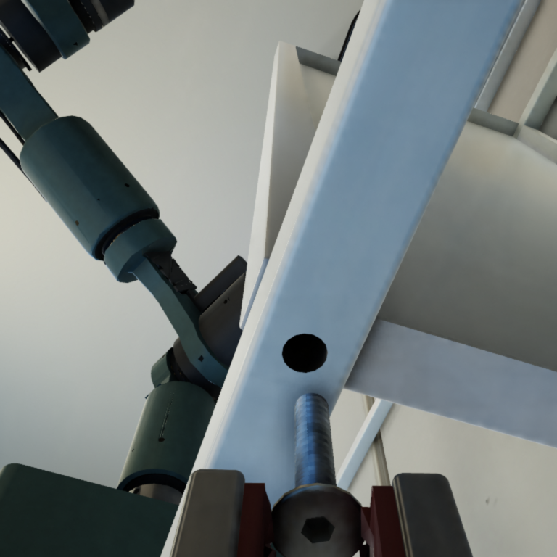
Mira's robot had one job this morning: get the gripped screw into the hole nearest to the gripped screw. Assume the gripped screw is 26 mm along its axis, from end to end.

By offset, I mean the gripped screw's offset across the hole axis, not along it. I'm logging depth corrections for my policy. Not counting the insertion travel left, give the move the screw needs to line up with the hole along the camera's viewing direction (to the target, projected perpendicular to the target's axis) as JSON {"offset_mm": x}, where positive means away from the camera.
{"offset_mm": -7.3}
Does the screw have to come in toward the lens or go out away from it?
in
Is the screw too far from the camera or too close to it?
Too far from the camera, by 7.3 mm.
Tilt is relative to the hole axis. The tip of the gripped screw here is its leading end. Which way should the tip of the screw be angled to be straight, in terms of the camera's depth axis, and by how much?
Toward the camera, 7°
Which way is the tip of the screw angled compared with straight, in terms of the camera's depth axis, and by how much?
Away from the camera, 7°
